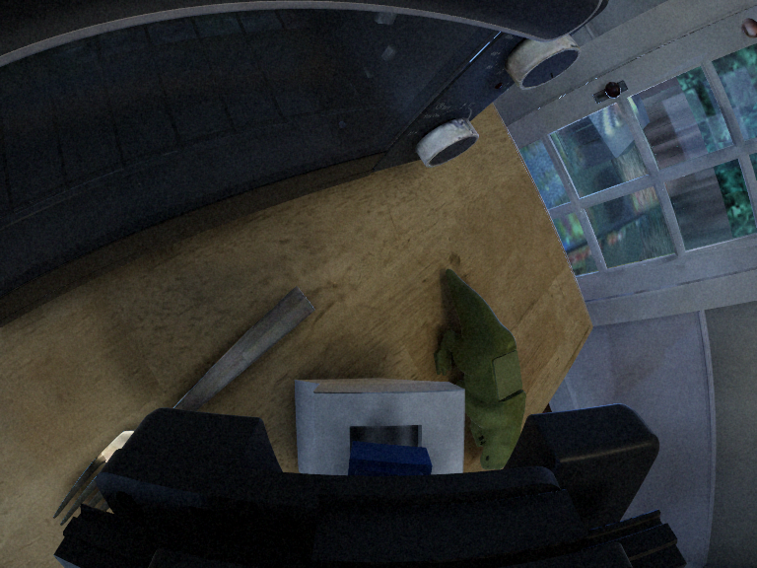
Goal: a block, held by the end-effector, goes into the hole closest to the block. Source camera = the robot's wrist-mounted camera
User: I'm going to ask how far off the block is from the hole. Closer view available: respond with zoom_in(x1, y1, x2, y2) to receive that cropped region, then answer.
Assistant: zoom_in(310, 390, 470, 550)
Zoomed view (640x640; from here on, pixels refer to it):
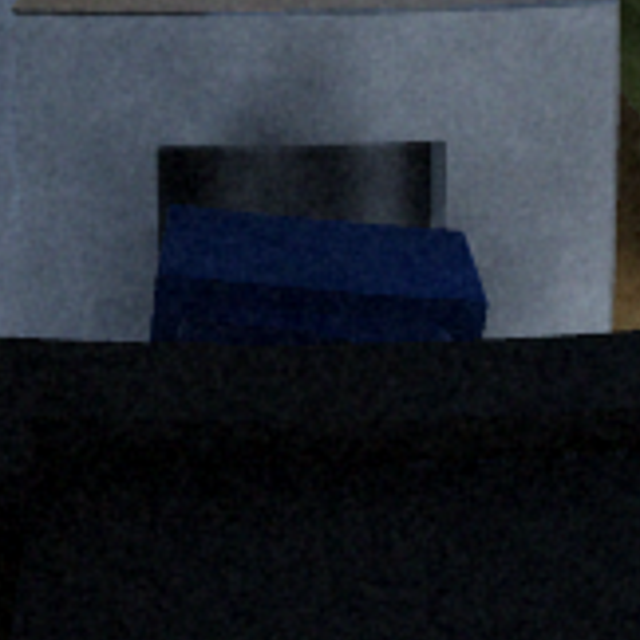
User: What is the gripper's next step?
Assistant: Tilt the block's tail end 4 deg to the right and 5 deg toward the viewer, pivoting on its leading end. Turn it 7 deg anticlockwise, as seen from its tail end. Move the block 1.8 mm to the right and 5.3 mm toward the viewer. Then slide it straight in.
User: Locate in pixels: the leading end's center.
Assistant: (300, 347)
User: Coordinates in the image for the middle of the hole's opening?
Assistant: (302, 280)
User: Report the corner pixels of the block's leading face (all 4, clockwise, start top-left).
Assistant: (169, 202), (465, 229), (424, 475), (142, 451)
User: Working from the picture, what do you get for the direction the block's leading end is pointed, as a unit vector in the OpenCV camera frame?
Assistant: [0.00, 0.05, 1.00]
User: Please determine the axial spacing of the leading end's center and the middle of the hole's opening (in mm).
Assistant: 7.5
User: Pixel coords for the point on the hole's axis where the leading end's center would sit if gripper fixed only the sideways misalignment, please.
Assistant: (307, 301)
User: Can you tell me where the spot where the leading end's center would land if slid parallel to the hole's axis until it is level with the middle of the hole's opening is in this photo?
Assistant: (296, 324)
